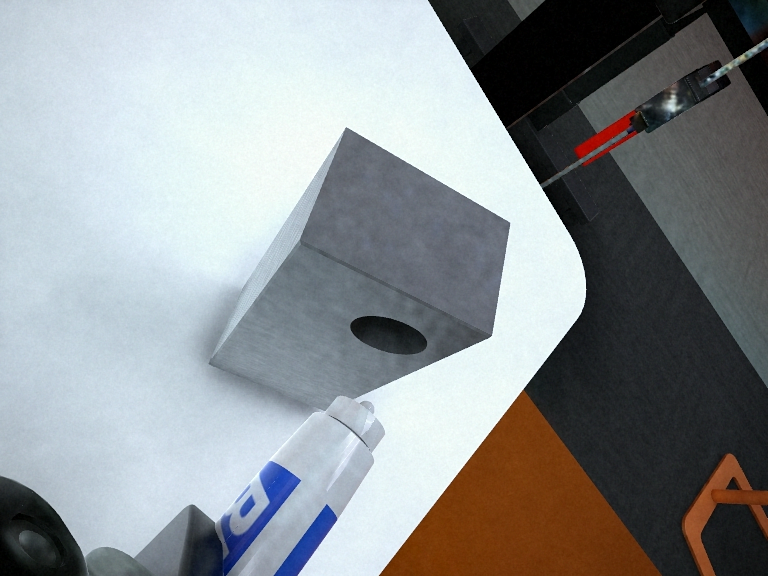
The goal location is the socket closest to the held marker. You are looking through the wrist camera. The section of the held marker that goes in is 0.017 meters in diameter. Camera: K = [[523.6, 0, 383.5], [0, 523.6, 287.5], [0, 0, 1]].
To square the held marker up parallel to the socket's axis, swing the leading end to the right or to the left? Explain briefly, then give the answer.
Leading end at [371, 403]
30 mm back along its center line: [273, 528]
If it were straight, that would be at [328, 558]
The difference has a component of 60.7 px to the left
At about 5.51 px/mm, that's 60.7 / 5.51 = 11.0 mm
Its tail end leans asin(11.0 / 30) = 22° that way, so its leading end points to the right
=> left
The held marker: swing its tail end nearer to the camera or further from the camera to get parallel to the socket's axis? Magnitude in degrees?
further, 4°
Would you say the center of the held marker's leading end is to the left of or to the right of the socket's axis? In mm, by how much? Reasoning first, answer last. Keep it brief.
Leading end at [371, 403], socket at [388, 336]
Gap along the axis ≈ 17.8 mm
Pushed straight in, it lands at [391, 329]
Its miss has a component of 1.0 px to the right
Scale that way ≈ 4.35 px/mm
Offset = 1.0 / 4.35 = 0.2 mm
=> right, 0.2 mm
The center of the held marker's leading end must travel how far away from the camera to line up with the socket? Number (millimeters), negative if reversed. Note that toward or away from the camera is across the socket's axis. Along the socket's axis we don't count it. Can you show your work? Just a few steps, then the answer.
Leading end at [371, 403], socket at [388, 336]
Gap along the axis ≈ 17.8 mm
Pushed straight in, it lands at [391, 329]
Its miss has a component of 7.8 px nearer to the camera
Scale that way ≈ 1.86 px/mm
Offset = 7.8 / 1.86 = 4.2 mm
=> 4.2
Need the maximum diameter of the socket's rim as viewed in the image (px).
79 px
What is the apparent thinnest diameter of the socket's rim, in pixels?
33 px
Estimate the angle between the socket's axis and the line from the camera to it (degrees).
65°
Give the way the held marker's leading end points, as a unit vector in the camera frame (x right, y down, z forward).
[0.58, -0.64, 0.50]
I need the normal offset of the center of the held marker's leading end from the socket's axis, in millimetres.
4.2 mm
